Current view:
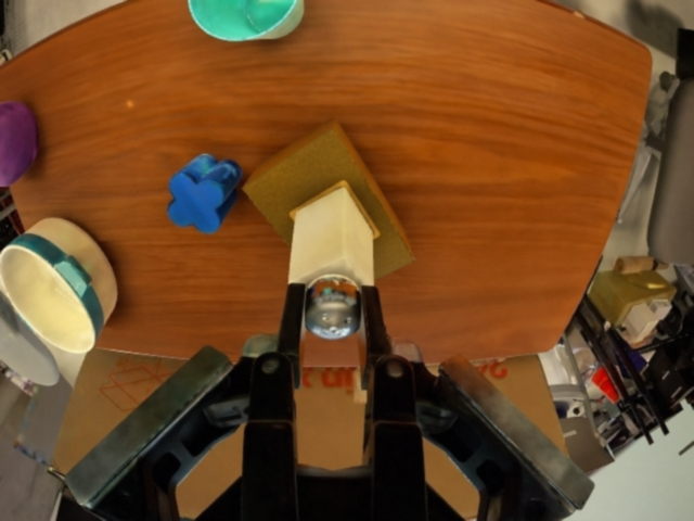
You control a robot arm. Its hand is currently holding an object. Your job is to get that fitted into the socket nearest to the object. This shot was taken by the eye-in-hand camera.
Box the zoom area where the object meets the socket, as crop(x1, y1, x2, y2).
crop(170, 150, 440, 420)
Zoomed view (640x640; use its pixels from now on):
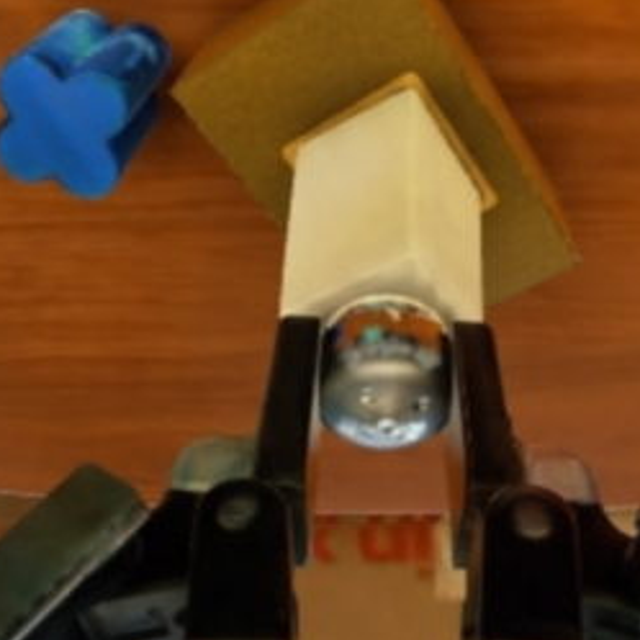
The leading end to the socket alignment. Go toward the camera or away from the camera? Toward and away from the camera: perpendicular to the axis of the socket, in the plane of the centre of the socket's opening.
Away
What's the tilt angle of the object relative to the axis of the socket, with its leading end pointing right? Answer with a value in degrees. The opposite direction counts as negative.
0.1
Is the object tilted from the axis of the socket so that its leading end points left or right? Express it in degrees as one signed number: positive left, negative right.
-0.1
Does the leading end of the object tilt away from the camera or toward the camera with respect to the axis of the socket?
Toward
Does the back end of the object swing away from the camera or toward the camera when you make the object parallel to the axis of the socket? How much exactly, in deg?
Toward, 3.8 degrees
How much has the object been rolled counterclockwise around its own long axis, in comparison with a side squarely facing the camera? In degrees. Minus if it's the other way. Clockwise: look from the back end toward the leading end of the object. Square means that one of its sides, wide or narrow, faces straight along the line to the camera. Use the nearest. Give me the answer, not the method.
31.7
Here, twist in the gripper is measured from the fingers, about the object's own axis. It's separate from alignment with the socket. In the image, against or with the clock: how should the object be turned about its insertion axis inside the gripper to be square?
with the clock
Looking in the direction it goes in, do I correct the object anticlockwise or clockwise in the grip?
clockwise
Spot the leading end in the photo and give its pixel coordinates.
(390, 170)
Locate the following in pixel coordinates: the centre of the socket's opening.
(391, 176)
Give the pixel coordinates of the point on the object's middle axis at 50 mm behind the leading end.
(387, 308)
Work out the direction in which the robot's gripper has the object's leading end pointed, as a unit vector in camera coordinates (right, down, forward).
[-0.02, -0.61, 0.79]
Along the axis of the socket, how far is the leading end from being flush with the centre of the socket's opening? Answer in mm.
2.2 mm
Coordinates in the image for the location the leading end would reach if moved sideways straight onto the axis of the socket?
(391, 180)
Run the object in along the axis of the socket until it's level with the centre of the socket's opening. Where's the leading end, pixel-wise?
(390, 166)
